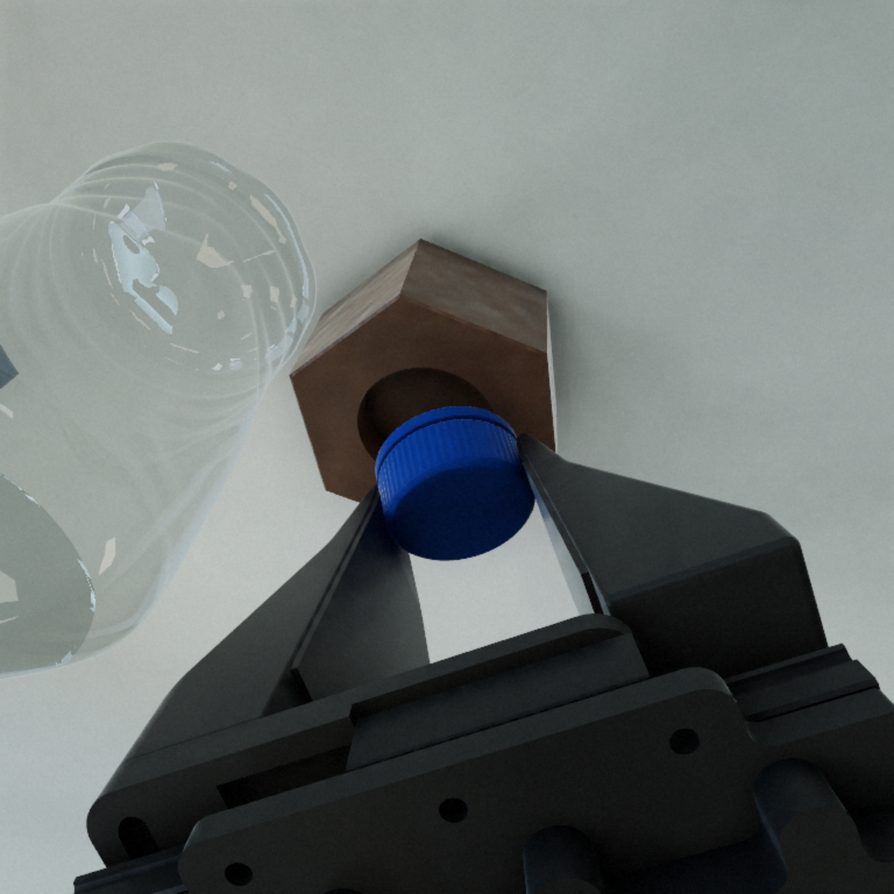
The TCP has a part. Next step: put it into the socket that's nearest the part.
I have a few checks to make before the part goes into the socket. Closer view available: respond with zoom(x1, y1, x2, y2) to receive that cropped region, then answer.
zoom(280, 270, 650, 640)
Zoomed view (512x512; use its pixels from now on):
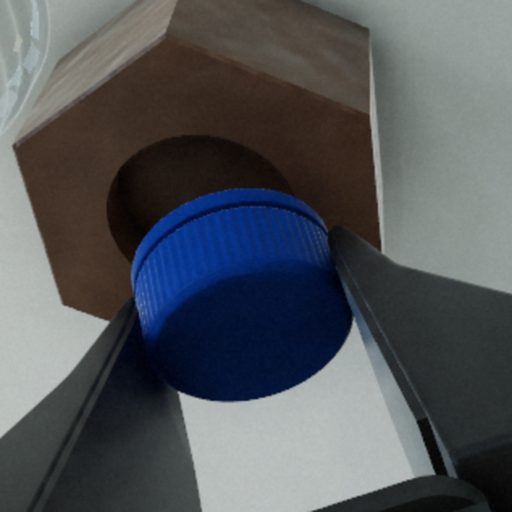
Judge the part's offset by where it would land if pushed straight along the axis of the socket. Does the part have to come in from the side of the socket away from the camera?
No
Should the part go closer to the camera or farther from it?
Farther
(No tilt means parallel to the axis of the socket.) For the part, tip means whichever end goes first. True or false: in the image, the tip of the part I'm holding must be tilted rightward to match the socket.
True
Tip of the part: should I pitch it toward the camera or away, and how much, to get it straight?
Away, 6°
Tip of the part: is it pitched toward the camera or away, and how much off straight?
Toward, 6°
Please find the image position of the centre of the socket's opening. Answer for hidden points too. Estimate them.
(202, 219)
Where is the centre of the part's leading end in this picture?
(231, 264)
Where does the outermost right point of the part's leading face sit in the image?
(327, 261)
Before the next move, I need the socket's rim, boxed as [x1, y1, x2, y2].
[106, 135, 299, 295]
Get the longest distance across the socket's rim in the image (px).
195 px
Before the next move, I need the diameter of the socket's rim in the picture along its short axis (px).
158 px
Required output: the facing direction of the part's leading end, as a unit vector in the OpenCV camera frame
[-0.19, -0.69, 0.70]
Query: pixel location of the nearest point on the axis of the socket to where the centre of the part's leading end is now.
(191, 267)
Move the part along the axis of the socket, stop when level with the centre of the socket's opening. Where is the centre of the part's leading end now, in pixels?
(240, 216)
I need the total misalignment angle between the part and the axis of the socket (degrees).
19°
